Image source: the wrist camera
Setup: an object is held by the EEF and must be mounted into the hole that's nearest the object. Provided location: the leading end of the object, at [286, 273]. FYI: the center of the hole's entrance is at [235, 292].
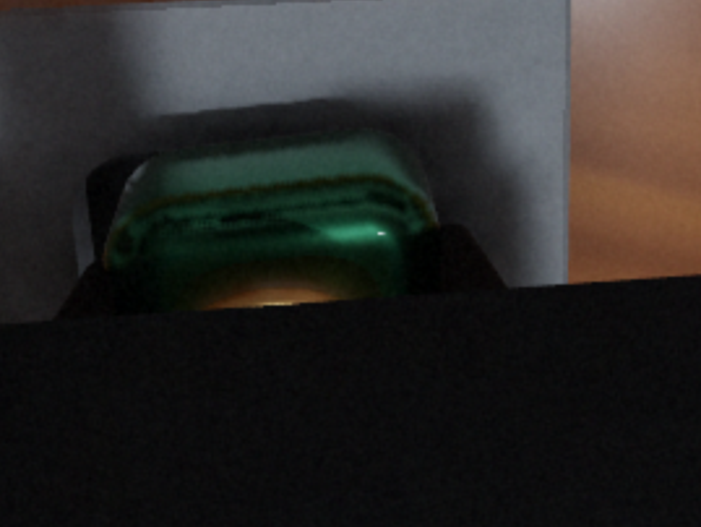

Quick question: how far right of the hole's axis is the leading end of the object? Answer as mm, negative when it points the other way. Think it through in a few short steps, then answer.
Leading end at [286, 273], hole at [235, 292]
Gap along the axis ≈ 2.3 mm
Pushed straight in, it lands at [286, 265]
Its miss has a component of 48.7 px right
Scale that way ≈ 7.39 px/mm
Offset = 48.7 / 7.39 = 6.6 mm
=> 6.6
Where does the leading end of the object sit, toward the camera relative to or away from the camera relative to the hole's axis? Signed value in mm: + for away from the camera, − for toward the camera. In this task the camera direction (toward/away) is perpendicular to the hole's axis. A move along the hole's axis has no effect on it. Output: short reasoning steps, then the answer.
Leading end at [286, 273], hole at [235, 292]
Gap along the axis ≈ 2.3 mm
Pushed straight in, it lands at [286, 265]
Its miss has a component of 30.0 px toward the camera
Scale that way ≈ 6.71 px/mm
Offset = 30.0 / 6.71 = 4.5 mm
=> -4.5
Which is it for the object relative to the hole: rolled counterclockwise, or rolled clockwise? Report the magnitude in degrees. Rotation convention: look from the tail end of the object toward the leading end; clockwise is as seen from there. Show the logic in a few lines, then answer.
Across its leading end, its midline runs from [140, 289] to [431, 256]
Matched to the hole, that would run from [139, 281] to [431, 264]
So it's rolled about 4° counterclockwise
=> Counterclockwise, 4°
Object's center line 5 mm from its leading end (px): [285, 288]
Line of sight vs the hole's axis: 25°
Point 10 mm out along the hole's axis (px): [232, 325]
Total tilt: 0°
